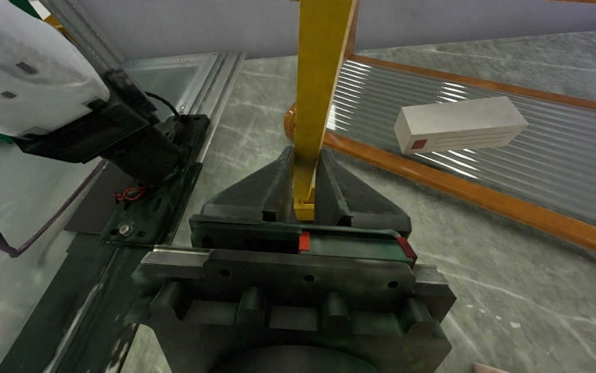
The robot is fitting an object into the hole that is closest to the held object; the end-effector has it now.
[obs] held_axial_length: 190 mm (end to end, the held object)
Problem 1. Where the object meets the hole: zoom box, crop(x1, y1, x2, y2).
crop(260, 140, 360, 240)
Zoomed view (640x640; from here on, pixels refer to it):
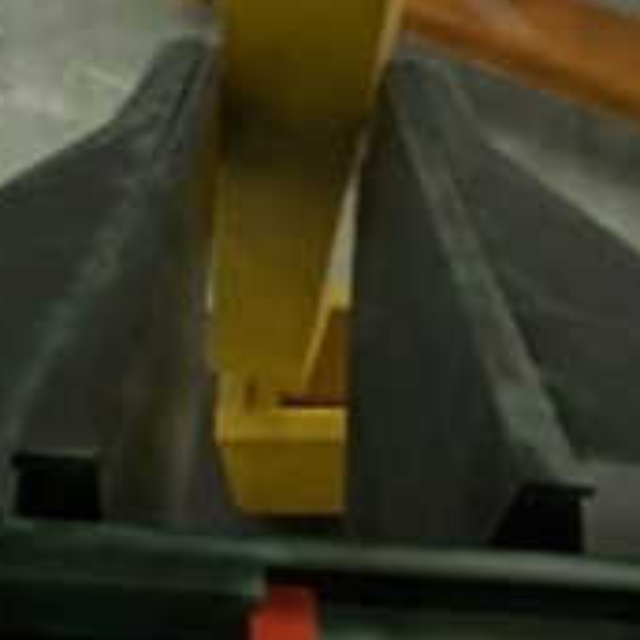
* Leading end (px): (268, 346)
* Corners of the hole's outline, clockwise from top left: (254, 309), (364, 309), (363, 410), (247, 410)
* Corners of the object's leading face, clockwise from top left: (240, 295), (323, 321), (297, 399), (212, 372)
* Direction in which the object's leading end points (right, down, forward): [-0.04, 0.41, 0.91]
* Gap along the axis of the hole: 3.7 mm
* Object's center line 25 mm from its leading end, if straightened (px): (248, 257)
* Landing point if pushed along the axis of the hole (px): (270, 358)

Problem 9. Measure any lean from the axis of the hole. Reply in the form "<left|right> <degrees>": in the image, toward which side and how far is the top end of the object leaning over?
right 8

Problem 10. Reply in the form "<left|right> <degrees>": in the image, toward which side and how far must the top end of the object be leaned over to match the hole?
left 8

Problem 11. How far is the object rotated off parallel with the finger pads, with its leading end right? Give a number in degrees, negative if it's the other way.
0

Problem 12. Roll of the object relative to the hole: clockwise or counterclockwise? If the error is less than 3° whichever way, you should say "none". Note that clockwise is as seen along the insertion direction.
Clockwise

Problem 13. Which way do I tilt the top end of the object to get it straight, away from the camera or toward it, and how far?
Away from the camera, 8 degrees

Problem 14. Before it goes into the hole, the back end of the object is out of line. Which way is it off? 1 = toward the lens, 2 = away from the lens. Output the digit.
1

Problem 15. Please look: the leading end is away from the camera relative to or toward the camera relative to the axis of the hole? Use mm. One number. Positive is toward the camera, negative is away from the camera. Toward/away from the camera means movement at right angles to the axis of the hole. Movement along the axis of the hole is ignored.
-1.3

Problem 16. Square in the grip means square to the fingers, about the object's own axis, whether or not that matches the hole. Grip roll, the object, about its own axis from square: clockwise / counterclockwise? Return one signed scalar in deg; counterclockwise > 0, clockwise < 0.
-14
